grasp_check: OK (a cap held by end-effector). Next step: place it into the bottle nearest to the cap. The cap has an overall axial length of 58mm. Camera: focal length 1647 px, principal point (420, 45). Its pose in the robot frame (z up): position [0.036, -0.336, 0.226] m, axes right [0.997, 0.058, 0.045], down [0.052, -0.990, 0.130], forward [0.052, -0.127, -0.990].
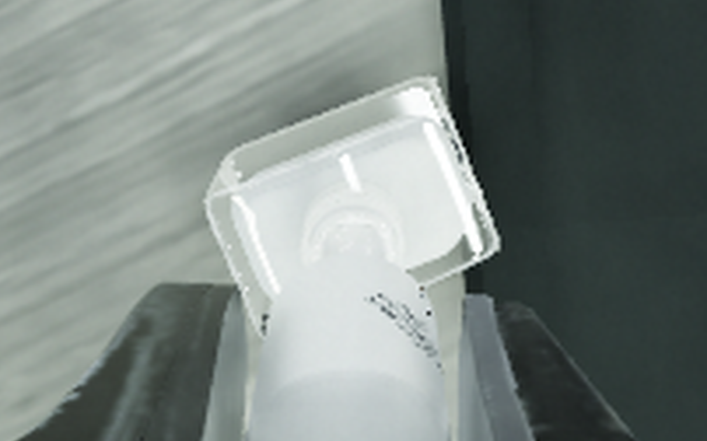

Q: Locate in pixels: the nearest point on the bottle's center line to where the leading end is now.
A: (353, 271)
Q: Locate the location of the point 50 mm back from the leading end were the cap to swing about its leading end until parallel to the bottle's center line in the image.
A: (356, 415)
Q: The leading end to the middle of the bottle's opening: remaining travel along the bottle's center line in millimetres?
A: Hard to tell from nearly end-on: probably 0 to 15 mm. A look from the side would settle it.
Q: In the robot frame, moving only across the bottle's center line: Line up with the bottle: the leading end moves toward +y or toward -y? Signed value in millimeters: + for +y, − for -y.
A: -2
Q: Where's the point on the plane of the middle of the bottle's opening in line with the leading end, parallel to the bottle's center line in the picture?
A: (353, 236)
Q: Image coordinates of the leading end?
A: (353, 253)
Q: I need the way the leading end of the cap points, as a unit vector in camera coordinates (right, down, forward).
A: [-0.03, -0.15, 0.99]
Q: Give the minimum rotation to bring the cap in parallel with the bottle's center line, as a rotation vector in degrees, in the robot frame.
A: [-1, 1, 0]
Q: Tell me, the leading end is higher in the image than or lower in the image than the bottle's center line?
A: higher
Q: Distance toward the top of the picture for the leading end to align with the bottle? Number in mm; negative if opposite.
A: -2
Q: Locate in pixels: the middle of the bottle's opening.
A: (353, 254)
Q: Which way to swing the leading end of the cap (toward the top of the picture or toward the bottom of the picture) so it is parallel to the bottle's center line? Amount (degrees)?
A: down, 1 degree
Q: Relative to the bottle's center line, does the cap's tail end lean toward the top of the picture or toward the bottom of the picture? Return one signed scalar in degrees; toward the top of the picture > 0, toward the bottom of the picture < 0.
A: -1
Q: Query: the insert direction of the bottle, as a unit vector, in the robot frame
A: [0.00, 0.00, -1.00]
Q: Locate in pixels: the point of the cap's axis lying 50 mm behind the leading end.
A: (348, 430)
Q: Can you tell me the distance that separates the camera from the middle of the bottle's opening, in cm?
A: 18.8 cm
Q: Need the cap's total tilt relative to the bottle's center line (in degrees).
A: 2 degrees
